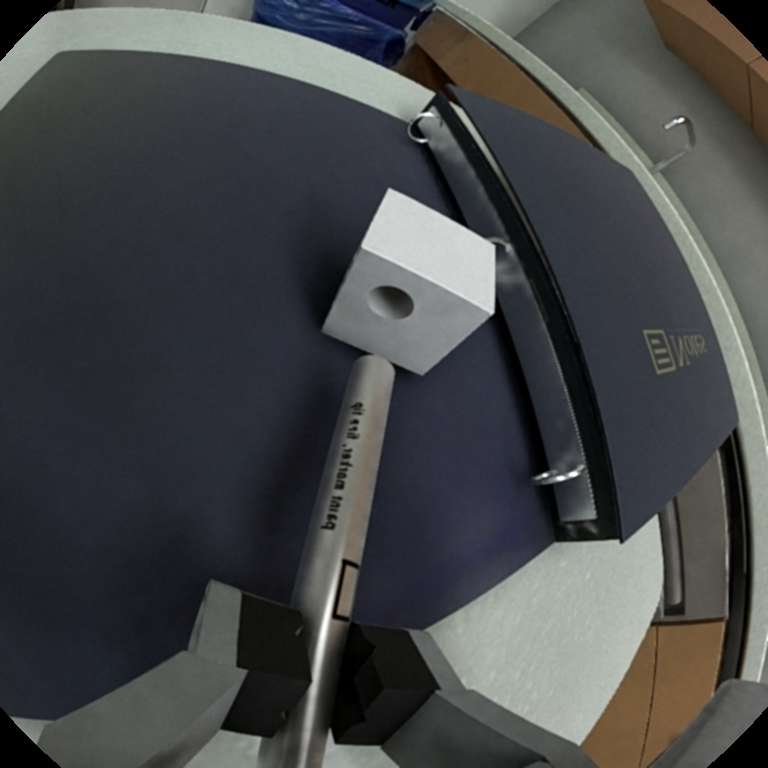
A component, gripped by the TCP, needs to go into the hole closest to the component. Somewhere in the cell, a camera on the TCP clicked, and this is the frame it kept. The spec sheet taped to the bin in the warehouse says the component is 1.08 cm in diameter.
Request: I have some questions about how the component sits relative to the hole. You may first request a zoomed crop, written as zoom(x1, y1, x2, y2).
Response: zoom(250, 240, 500, 490)
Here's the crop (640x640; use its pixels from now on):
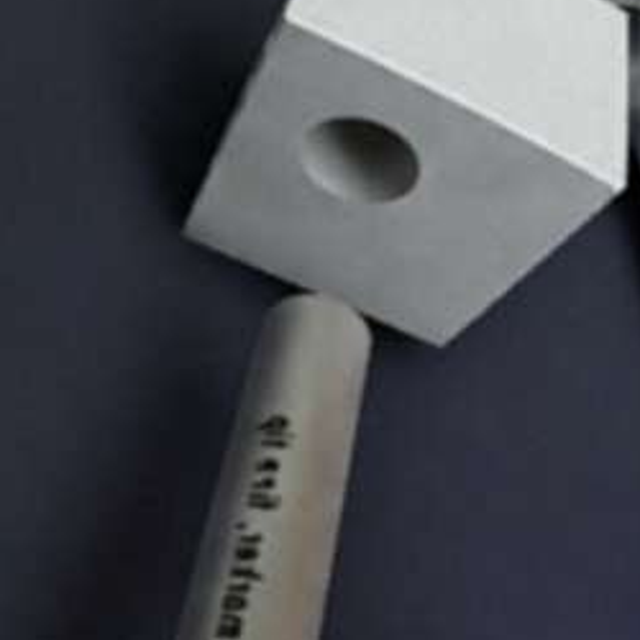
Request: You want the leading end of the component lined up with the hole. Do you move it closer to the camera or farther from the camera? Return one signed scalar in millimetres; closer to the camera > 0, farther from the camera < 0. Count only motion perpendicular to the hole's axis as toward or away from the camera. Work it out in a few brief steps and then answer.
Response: Leading end at (317, 328), hole at (359, 162)
Gap along the axis ≈ 16.2 mm
Pushed straight in, it lands at (352, 207)
Its miss has a component of 45.7 px farther from the camera
Scale that way ≈ 6.13 px/mm
Offset = 45.7 / 6.13 = 7.5 mm
Final answer: 7.5
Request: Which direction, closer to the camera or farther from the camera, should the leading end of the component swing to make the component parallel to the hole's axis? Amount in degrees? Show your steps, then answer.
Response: If it were straight, the component would be seen about 58° from end-on
It's seen about 46° from end-on
Its rear end leans 58 - 46 = 12° closer to the camera, so its leading end points farther from the camera
Final answer: closer, 12°
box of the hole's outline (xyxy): [300, 116, 420, 203]
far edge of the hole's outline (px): (348, 200)
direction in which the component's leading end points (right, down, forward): [0.14, -0.73, 0.66]
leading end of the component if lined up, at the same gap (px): (322, 285)
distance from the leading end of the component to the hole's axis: 7.5 mm
